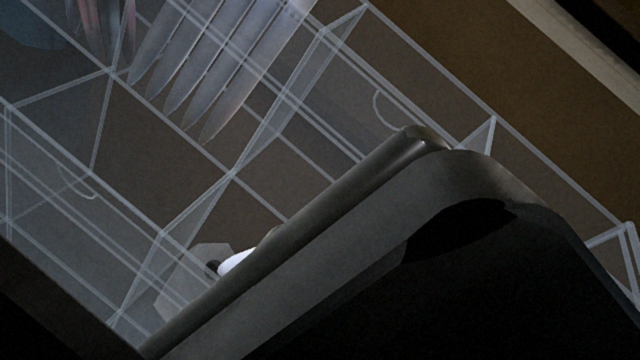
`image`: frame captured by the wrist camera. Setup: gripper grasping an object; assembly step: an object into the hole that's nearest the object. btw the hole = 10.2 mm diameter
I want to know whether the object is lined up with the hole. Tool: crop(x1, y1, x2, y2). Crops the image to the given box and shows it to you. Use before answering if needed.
crop(170, 230, 270, 330)
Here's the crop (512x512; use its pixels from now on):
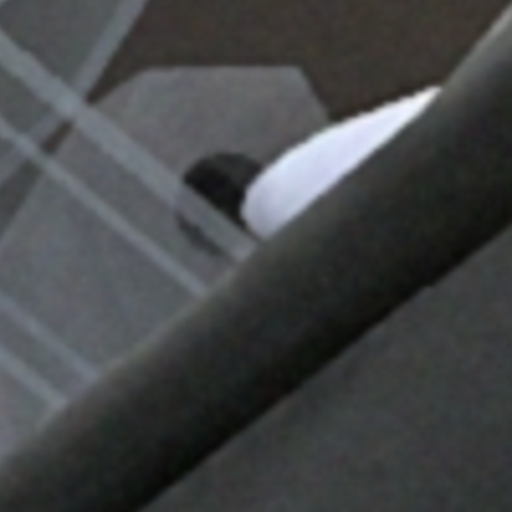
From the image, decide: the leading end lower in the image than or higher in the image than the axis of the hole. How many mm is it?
1.9 mm lower
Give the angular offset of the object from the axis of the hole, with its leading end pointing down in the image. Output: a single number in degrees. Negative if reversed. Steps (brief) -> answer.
Leading end at [255, 212]
10 mm back along its center line: [286, 203]
If it were straight, that would be at [284, 201]
The difference has a component of 2.4 px down in the image
At about 10.64 px/mm, that's 2.4 / 10.64 = 0.2 mm
Its back end leans asin(0.2 / 10) = 1° that way, so its leading end points up in the image
=> -1
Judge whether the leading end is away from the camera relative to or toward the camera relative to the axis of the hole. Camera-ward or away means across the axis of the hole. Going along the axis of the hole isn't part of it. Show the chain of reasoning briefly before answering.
Leading end at [255, 212], hole at [225, 204]
Gap along the axis ≈ 1.2 mm
Pushed straight in, it lands at [252, 214]
Its miss has a component of 21.1 px away from the camera
Scale that way ≈ 10.2 px/mm
Offset = 21.1 / 10.2 = 2.1 mm
=> away
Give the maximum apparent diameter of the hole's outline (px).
105
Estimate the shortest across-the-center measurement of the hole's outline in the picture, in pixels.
100
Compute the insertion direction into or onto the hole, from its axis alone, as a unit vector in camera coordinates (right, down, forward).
[-0.48, 0.30, 0.82]
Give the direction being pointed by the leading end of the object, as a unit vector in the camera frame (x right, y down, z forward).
[-0.50, 0.28, 0.82]
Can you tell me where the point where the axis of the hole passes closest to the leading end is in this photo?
[229, 202]
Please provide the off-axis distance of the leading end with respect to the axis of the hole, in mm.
2.8
